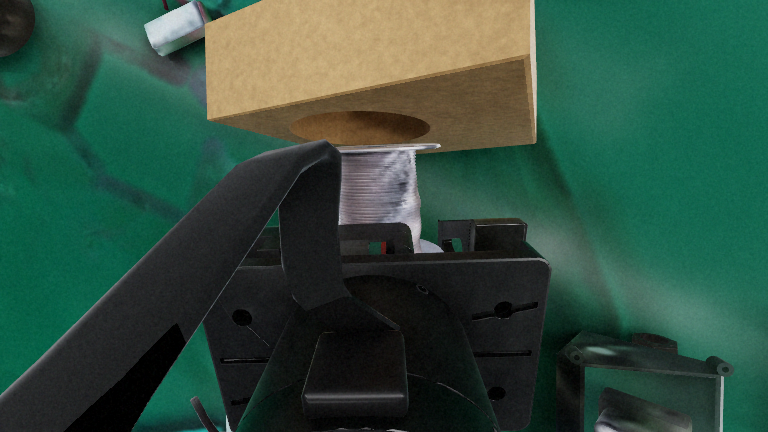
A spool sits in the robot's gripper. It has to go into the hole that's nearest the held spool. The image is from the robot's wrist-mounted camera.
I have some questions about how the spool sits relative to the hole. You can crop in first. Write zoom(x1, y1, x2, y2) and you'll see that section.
zoom(240, 40, 570, 370)
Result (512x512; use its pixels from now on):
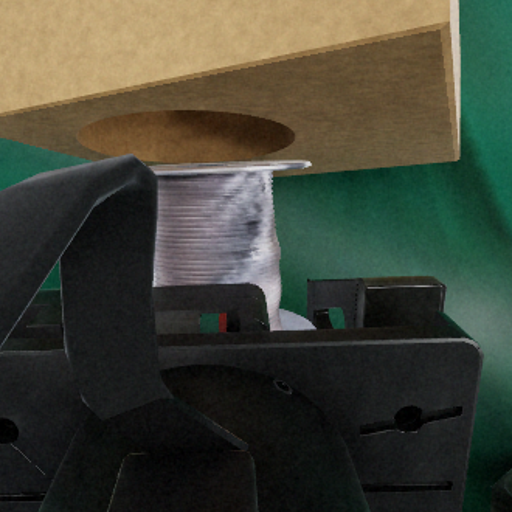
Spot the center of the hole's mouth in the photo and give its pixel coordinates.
(187, 142)
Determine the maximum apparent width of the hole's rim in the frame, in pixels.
219 px
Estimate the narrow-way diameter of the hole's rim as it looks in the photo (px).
52 px
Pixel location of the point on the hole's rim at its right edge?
(293, 142)
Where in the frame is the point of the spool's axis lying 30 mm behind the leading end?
(208, 256)
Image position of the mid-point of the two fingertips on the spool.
(220, 301)
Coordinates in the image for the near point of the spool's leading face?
(207, 167)
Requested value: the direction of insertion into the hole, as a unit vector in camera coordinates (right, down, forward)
[-0.01, -1.00, -0.03]
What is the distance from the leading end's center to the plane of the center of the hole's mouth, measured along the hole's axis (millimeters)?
6.8 mm
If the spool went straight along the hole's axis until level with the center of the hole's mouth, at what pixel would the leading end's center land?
(204, 142)
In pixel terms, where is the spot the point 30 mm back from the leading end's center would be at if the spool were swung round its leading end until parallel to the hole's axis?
(205, 258)
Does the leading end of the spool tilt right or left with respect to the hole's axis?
left
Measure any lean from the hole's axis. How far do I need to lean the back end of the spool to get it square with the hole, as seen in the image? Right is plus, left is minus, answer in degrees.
-2°
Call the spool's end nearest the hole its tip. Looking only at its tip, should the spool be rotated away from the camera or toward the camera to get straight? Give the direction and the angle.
Away from the camera, 12°
